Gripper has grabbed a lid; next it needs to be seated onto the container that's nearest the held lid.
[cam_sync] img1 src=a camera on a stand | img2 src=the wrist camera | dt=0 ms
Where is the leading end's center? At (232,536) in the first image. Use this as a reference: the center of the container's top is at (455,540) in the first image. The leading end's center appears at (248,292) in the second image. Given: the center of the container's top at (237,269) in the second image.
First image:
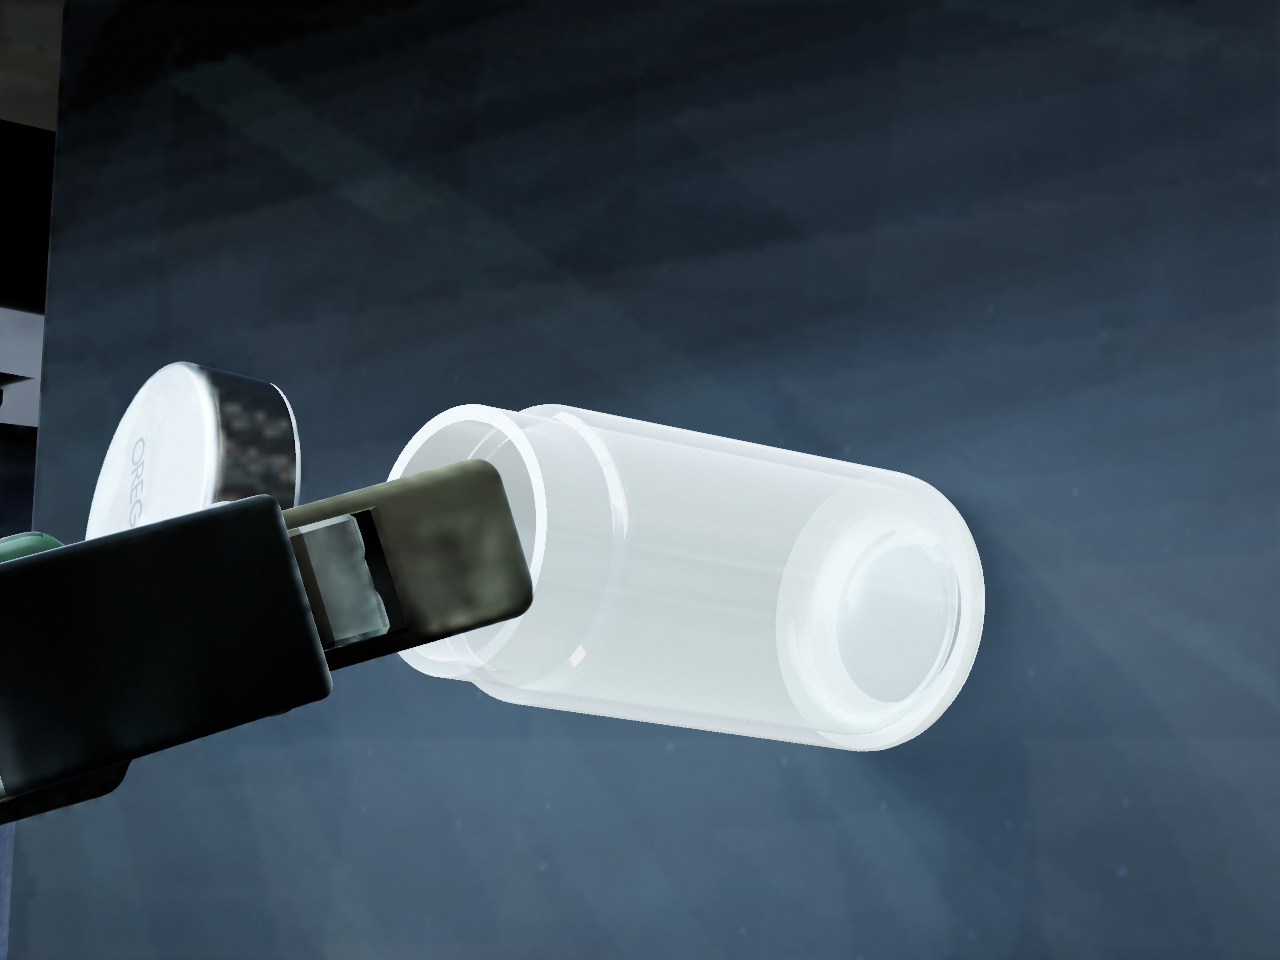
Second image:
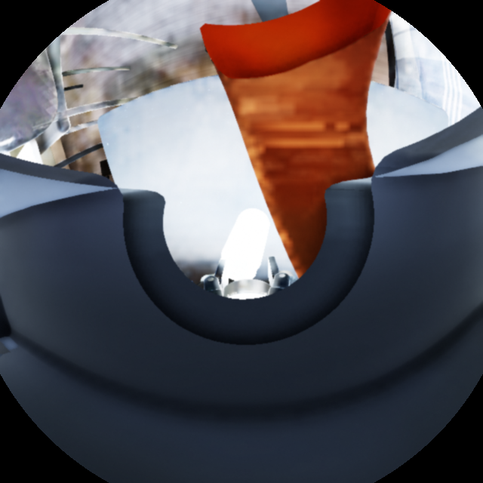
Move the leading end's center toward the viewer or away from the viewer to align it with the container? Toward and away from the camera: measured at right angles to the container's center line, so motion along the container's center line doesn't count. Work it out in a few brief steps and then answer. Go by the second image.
The second image: leading end at (248,292), container at (237,269)
The first image: leading end at (232,536), container at (455,540)
Let g be the gap along the axis, d the offset away from the second image's camera, and s the offset to the right in the second image
s ≈ 16.4 mm
In the second image it looks 15.9 mm out along the axis: 0.78 g + 0.63 d - 0.04 s = 15.9
In the first image it looks 4.5 mm across the axis (down is positive): -1.0 d - 0.07 s = 4.5
Solving: g = 25.8 mm, d = -5.6 mm
Final answer: Away
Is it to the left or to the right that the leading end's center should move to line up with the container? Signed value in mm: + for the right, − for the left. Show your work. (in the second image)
Leading end at (248,292), container at (237,269)
Gap along the axis ≈ 25.7 mm
Pushed straight on, it lands at (254,271)
Its miss has a component of 16.7 px to the right
Scale that way ≈ 1.02 px/mm
Offset = 16.7 / 1.02 = 16.4 mm
Final answer: -16.4
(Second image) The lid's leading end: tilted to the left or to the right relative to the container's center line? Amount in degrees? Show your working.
Leading end at (248,292)
10 mm back along its center line: (248,302)
If it were straight, that would be at (245,301)
The difference has a component of 3.0 px to the right
At about 1.17 px/mm, that's 3.0 / 1.17 = 2.6 mm
Its back end leans asin(2.6 / 10) = 15° that way, so its leading end points to the left
Final answer: 15 degrees left
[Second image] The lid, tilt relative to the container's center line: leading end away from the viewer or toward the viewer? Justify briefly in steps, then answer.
Leading end at (248,292)
10 mm back along its center line: (248,302)
If it were straight, that would be at (245,301)
The difference has a component of 0.2 px away from the viewer
At about 0.59 px/mm, that's 0.2 / 0.59 = 0.3 mm
Its back end leans asin(0.3 / 10) = 2° that way, so its leading end points toward the viewer
Final answer: Toward
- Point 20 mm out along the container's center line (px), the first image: (343,522)
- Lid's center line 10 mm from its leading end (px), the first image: (166,521)
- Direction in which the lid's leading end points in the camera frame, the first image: [0.87, 0.21, 0.45]
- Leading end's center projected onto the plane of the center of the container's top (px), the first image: (377,559)
